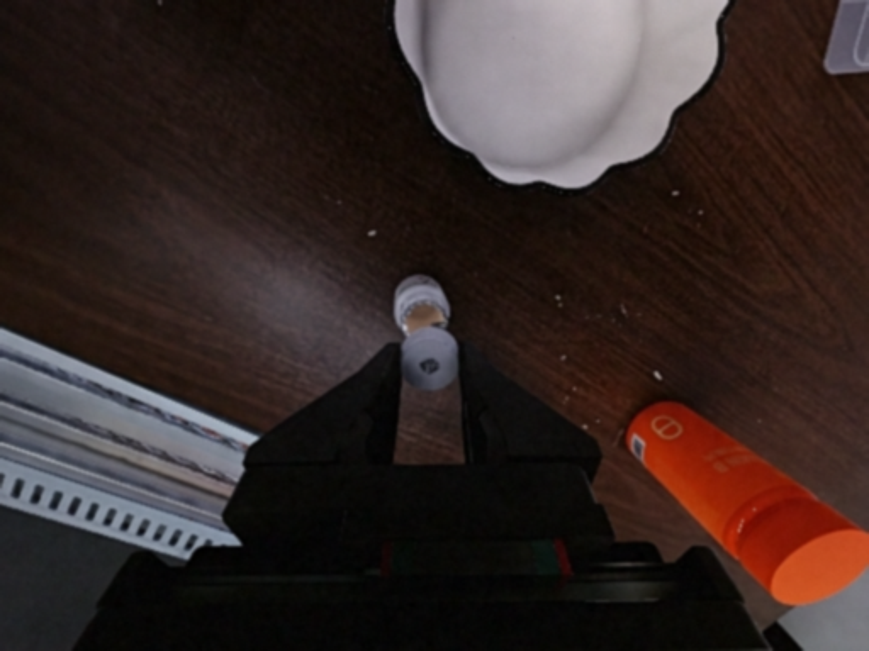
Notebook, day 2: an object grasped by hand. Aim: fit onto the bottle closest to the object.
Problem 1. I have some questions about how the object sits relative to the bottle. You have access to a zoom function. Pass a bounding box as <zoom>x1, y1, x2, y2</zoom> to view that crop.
<zoom>340, 250, 510, 420</zoom>
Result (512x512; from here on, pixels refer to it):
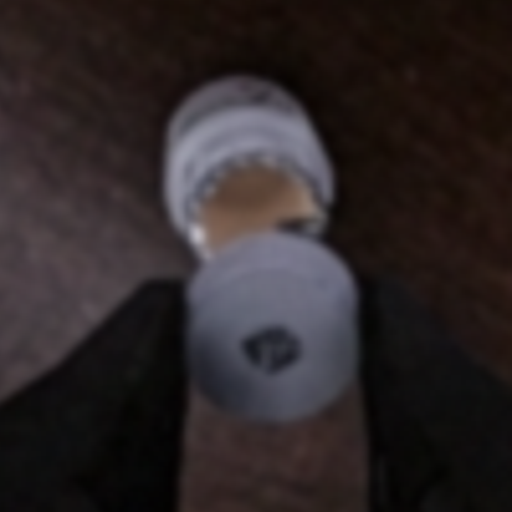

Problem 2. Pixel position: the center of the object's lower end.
(273, 309)

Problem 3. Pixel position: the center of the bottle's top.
(256, 221)

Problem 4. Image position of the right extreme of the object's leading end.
(358, 294)

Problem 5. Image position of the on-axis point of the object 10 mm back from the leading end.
(272, 342)

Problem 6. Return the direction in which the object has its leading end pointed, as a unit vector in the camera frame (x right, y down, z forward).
[0.00, -0.40, 0.92]

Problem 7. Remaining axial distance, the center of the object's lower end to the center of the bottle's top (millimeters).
12.0 mm

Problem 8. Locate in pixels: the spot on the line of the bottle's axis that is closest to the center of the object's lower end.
(262, 248)

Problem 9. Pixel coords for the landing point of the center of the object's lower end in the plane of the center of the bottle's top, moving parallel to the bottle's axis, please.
(266, 278)

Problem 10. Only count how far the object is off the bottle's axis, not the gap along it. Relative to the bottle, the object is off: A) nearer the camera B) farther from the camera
B

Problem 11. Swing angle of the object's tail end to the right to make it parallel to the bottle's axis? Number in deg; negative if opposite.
6
